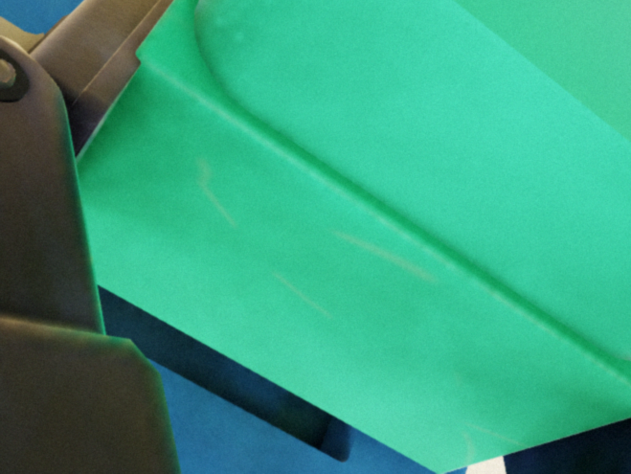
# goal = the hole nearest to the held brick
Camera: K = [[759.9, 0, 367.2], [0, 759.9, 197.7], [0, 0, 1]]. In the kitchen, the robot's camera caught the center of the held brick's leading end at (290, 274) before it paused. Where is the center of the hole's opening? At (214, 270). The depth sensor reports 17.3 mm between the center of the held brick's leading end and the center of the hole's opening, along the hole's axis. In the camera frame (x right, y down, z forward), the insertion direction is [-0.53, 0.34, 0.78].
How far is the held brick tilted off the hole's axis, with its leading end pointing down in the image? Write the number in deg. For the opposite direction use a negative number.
+7
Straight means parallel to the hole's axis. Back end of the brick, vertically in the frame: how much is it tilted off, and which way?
7°, up
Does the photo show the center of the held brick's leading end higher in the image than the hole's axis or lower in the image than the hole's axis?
lower
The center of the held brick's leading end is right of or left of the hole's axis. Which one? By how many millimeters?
right, 5 mm
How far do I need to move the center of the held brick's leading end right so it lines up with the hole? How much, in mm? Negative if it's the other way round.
-5
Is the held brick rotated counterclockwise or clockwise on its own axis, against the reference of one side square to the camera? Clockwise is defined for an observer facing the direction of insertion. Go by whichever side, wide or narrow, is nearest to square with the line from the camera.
counterclockwise
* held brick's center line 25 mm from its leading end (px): (394, 194)
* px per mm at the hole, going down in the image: 6.1
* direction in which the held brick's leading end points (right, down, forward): [-0.56, 0.44, 0.70]
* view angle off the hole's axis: 27 deg
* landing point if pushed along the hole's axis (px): (240, 303)
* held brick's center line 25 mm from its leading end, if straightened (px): (389, 216)
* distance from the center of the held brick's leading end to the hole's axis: 7 mm
